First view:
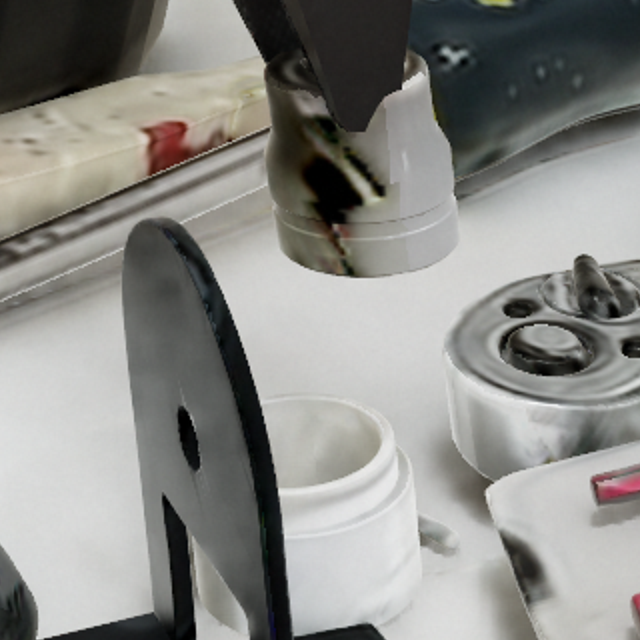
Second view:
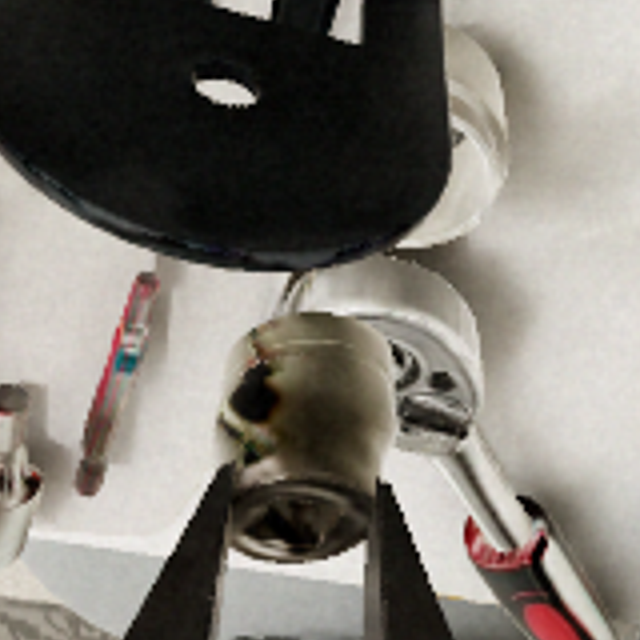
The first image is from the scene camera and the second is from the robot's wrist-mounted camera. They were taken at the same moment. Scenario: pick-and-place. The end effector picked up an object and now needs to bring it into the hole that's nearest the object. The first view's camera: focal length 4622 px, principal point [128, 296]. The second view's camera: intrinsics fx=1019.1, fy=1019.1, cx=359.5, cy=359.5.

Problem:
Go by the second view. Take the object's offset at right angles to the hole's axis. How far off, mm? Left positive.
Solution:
11.1 mm
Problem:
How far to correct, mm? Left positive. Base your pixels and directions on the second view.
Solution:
-11.1 mm
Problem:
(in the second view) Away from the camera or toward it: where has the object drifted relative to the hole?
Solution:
Away from it
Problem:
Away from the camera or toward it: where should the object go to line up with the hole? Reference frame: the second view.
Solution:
Toward it
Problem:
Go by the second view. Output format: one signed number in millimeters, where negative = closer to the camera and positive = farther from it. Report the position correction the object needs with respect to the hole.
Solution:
-4.8
